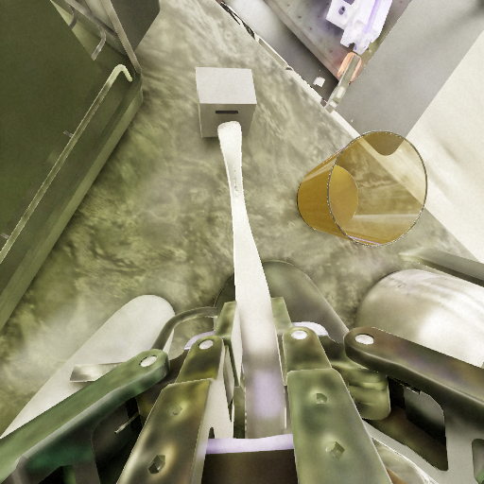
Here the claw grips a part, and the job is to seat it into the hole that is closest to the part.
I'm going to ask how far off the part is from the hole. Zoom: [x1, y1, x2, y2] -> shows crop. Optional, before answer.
[170, 80, 310, 220]
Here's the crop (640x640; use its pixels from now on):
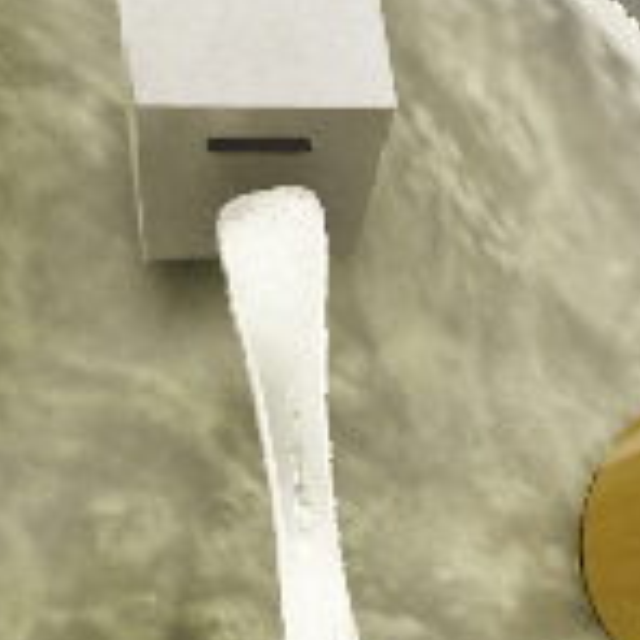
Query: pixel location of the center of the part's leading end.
(266, 194)
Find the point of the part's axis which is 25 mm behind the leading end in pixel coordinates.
(276, 272)
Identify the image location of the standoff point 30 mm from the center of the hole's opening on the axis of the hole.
(278, 275)
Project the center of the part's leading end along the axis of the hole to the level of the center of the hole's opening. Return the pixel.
(258, 136)
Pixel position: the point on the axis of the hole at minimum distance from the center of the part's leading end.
(268, 203)
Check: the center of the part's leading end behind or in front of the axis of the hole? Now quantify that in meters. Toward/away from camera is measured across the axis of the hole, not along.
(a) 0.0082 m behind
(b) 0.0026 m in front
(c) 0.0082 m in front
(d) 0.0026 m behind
b
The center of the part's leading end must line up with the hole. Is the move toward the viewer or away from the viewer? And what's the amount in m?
0.0026 m away
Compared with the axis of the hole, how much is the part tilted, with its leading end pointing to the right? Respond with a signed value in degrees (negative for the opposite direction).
0
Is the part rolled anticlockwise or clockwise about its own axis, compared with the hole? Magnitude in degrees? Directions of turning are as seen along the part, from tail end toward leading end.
14° anticlockwise
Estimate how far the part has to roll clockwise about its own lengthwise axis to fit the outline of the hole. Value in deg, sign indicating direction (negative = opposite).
+14
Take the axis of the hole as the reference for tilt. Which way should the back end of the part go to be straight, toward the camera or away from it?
Away from the camera, by 20°.
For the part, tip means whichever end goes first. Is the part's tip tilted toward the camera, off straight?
No.
